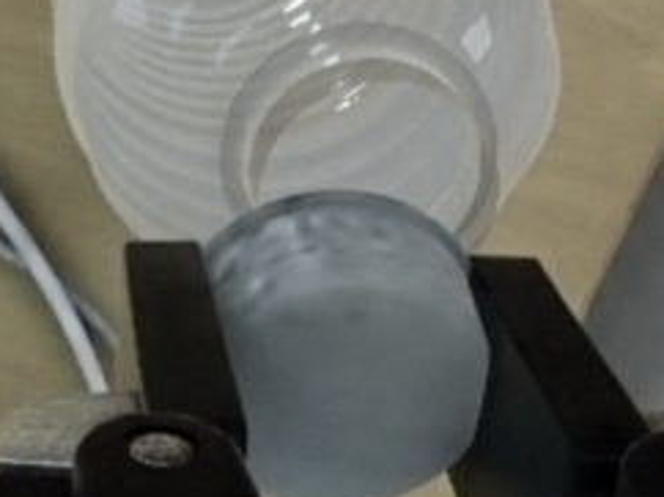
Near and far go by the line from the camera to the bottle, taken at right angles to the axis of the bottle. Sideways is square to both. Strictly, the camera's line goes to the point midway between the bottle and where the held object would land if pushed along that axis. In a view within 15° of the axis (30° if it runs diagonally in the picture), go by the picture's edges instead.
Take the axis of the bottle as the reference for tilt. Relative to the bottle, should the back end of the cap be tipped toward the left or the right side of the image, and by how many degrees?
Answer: Toward the right side, 5 degrees
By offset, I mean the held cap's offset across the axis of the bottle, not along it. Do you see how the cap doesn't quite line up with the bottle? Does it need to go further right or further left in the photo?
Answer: It needs to go further right.
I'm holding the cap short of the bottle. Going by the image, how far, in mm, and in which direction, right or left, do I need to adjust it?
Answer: 9.8 mm, right
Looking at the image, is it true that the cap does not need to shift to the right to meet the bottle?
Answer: No
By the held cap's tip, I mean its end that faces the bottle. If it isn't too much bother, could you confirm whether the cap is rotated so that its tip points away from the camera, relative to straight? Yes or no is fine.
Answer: No
